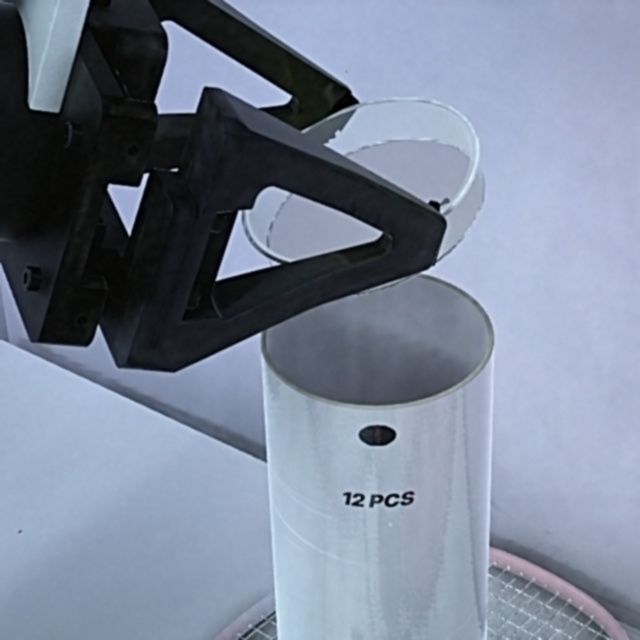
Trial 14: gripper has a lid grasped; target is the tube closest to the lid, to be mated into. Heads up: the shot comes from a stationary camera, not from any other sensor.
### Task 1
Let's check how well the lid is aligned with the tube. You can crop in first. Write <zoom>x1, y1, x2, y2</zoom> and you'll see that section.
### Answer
<zoom>230, 160, 600, 530</zoom>
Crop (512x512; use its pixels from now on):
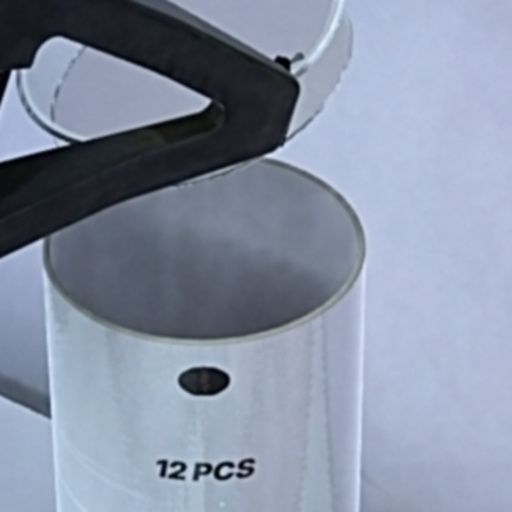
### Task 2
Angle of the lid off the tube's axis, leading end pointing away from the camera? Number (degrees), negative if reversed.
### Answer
6
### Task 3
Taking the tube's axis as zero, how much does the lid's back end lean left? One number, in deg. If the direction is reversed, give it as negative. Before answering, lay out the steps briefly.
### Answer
Leading end at [200, 76]
10 mm back along its center line: [183, 38]
If it were straight, that would be at [199, 33]
The difference has a component of 16.1 px left
At about 5.25 px/mm, that's 16.1 / 5.25 = 3.1 mm
Its back end leans asin(3.1 / 10) = 18° that way, so its leading end points right
Answer: 18
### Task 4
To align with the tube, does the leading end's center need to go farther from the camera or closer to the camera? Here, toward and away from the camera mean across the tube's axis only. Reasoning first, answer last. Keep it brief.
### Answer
Leading end at [200, 76], tube at [203, 242]
Gap along the axis ≈ 40.3 mm
Pushed straight in, it lands at [203, 244]
Its miss has a component of 2.6 px closer to the camera
Scale that way ≈ 2.97 px/mm
Offset = 2.6 / 2.97 = 0.9 mm
Answer: Farther
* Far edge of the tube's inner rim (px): [201, 153]
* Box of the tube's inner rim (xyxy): [48, 154, 358, 339]
